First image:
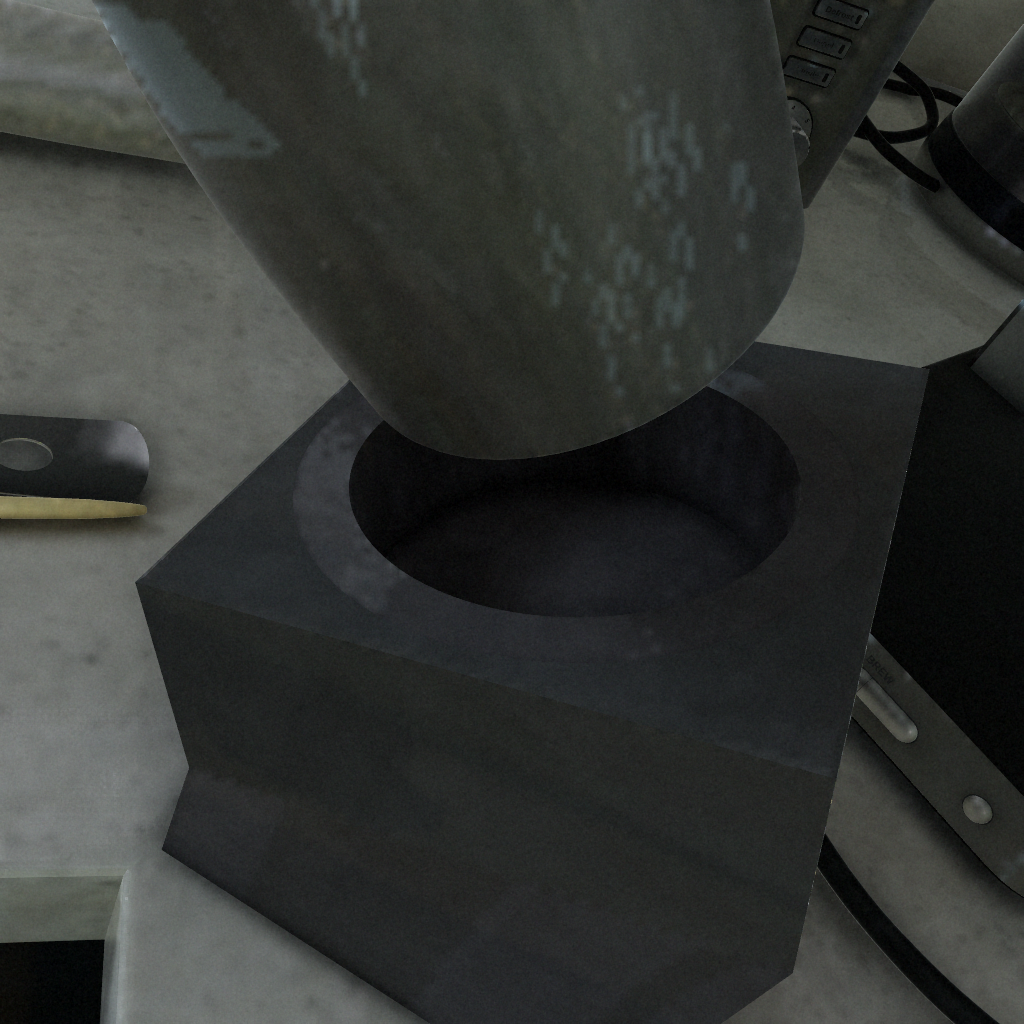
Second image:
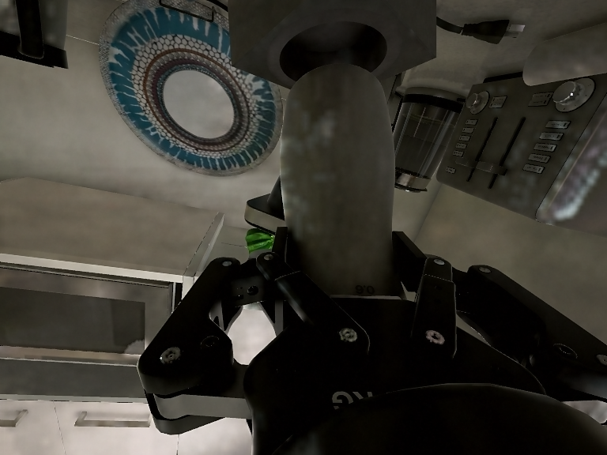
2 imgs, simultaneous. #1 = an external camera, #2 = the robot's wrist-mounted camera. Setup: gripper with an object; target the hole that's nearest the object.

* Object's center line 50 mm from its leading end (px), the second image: (335, 158)
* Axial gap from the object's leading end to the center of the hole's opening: 36.4 mm
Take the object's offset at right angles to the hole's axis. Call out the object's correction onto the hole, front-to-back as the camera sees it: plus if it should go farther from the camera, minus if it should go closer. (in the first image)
-0.7 mm
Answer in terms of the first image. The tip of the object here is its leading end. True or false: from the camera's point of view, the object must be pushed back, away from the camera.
False
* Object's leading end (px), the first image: (574, 292)
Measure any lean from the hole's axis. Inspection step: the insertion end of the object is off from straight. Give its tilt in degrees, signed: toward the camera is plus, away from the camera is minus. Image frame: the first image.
-14°
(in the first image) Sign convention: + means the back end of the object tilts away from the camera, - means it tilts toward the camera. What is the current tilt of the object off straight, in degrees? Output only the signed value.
-14
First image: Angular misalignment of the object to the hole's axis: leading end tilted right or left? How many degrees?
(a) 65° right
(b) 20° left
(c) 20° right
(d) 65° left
c
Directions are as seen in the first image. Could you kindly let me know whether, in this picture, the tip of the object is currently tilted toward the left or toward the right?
The tip is tilted toward the right.
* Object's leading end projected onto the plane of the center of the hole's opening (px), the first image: (572, 466)
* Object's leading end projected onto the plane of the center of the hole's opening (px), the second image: (332, 61)
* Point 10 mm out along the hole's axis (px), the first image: (573, 424)
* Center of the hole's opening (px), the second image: (331, 60)
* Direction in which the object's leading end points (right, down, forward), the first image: [0.38, 0.61, 0.70]
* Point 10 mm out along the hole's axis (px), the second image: (332, 73)
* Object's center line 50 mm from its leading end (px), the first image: (455, 30)
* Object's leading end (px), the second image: (334, 107)
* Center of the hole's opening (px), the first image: (572, 468)
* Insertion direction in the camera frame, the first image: [0.02, 0.81, 0.59]
